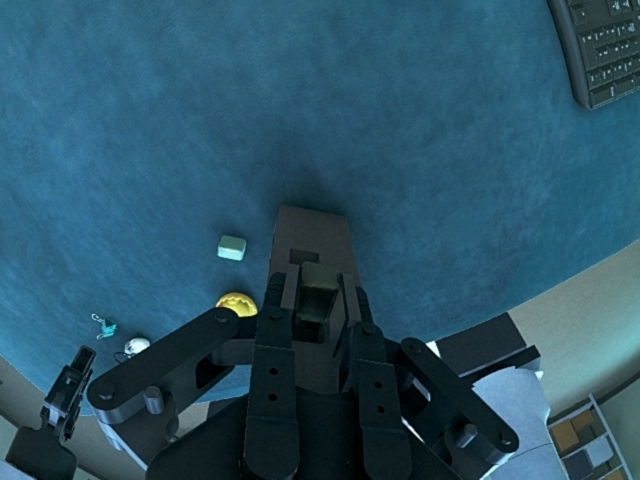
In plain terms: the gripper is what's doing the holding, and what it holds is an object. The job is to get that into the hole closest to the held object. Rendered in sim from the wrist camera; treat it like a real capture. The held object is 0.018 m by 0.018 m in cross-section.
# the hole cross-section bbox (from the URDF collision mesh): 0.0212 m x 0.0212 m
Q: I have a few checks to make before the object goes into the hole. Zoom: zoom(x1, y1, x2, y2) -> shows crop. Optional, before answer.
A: zoom(250, 250, 360, 360)
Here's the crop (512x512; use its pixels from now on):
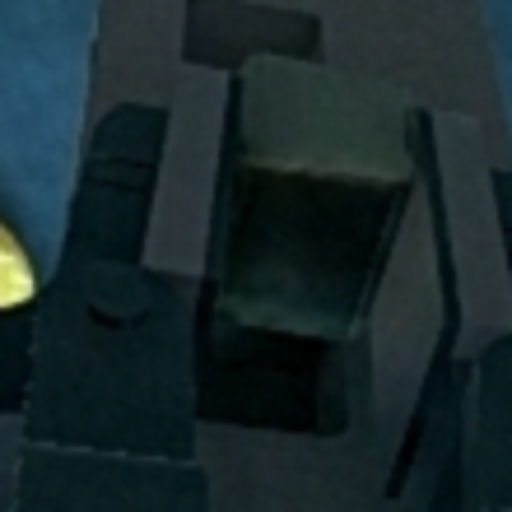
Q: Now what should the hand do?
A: Roll the object 3° counterclockwise, as seen from its back end. Then push it straight in.
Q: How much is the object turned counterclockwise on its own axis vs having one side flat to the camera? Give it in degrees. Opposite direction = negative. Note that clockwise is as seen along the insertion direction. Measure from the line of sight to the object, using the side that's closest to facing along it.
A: 9
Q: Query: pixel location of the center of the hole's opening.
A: (255, 357)
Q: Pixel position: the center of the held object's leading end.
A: (282, 276)
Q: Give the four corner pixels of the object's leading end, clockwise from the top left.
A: (207, 208), (361, 235), (363, 348), (195, 320)
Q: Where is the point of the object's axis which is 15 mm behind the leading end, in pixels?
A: (311, 174)
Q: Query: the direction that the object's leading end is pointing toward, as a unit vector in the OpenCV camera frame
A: [-0.22, 0.83, 0.51]
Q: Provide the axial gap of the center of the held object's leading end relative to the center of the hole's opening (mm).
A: 13.2
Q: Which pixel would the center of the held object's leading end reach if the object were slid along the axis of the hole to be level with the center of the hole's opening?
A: (257, 354)
